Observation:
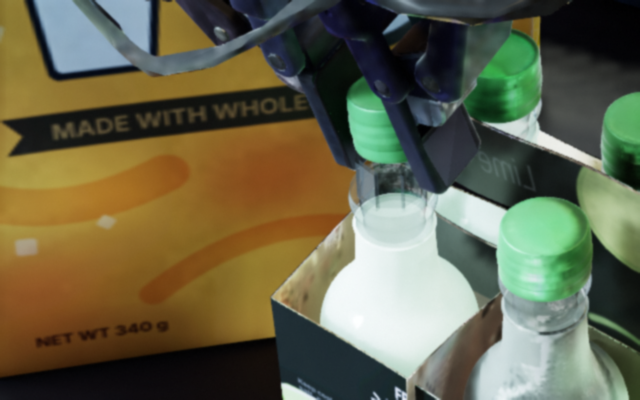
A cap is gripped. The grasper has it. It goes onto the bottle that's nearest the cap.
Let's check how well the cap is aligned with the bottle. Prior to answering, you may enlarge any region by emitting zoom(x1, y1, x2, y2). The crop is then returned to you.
zoom(320, 70, 480, 230)
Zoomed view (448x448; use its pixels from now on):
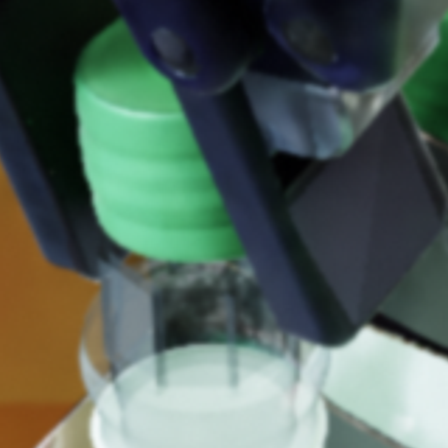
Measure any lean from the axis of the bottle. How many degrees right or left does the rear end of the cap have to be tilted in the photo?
6.4° right.
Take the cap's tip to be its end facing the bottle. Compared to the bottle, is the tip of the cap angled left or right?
Right.
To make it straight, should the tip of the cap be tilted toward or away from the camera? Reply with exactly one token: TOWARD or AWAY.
AWAY
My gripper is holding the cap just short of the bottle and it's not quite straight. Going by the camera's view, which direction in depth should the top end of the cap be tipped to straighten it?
Toward the camera
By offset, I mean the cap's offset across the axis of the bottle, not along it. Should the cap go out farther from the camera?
No
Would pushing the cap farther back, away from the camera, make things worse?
Yes
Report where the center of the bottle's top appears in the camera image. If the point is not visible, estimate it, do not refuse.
(198, 230)
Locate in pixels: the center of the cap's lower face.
(221, 200)
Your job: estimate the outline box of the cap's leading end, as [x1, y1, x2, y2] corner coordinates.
[97, 133, 345, 268]
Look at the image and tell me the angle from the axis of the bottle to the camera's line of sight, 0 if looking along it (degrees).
48.0°
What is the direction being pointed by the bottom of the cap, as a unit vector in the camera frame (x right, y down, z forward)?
[0.17, 0.83, 0.53]
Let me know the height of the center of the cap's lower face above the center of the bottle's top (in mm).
3 mm
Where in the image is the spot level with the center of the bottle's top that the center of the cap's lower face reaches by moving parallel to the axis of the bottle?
(222, 222)
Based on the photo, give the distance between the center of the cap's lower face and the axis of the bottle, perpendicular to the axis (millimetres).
3 mm
